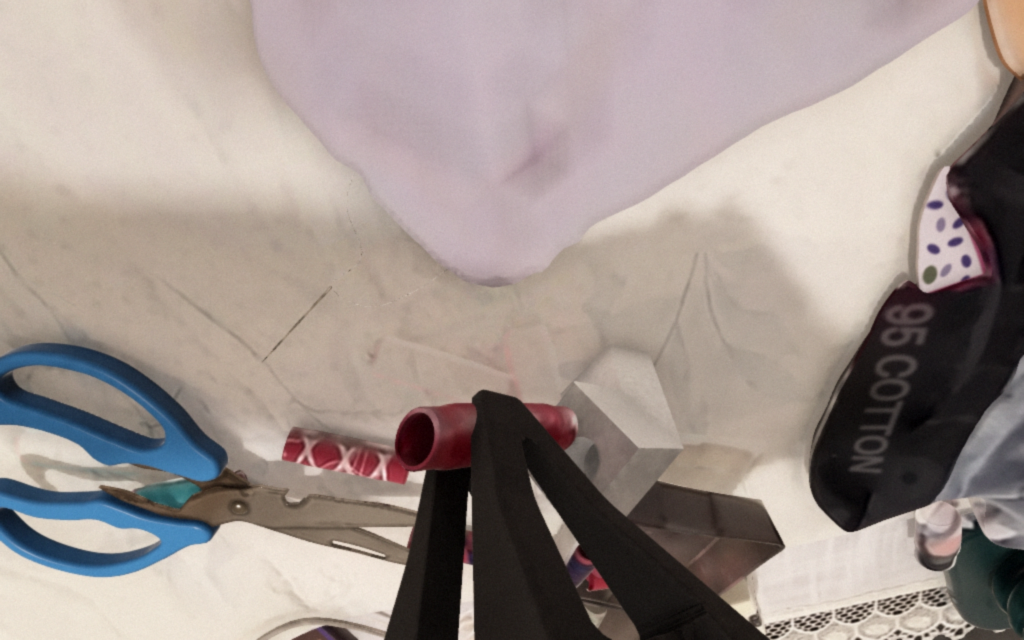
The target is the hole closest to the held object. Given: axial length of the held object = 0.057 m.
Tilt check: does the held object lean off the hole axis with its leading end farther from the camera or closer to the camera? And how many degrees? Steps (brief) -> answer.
Leading end at (558, 429)
50 mm back along its center line: (439, 437)
If it were straight, that would be at (437, 421)
The difference has a component of 2.7 px closer to the camera
At about 3.07 px/mm, that's 2.7 / 3.07 = 0.9 mm
Its tail end leans asin(0.9 / 50) = 1° that way, so its leading end points farther from the camera
Final answer: Farther, 1°
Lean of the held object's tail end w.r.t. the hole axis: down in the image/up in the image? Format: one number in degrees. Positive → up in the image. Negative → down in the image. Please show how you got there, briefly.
Leading end at (558, 429)
50 mm back along its center line: (439, 437)
If it were straight, that would be at (437, 421)
The difference has a component of 15.8 px down in the image
At about 4.5 px/mm, that's 15.8 / 4.5 = 3.5 mm
Its tail end leans asin(3.5 / 50) = 4° that way, so its leading end points up in the image
Final answer: -4
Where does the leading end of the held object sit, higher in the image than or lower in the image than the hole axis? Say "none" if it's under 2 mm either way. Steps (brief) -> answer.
Leading end at (558, 429), hole at (577, 462)
Gap along the axis ≈ 12.0 mm
Pushed straight in, it lands at (579, 430)
Its miss has a component of 32.3 px up in the image
Scale that way ≈ 3.26 px/mm
Offset = 32.3 / 3.26 = 9.9 mm
Final answer: Higher
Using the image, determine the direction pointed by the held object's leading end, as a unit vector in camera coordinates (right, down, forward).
[0.61, 0.12, 0.78]
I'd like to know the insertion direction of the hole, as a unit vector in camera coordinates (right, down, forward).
[0.62, 0.19, 0.76]
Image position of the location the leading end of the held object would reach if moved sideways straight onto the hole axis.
(555, 463)
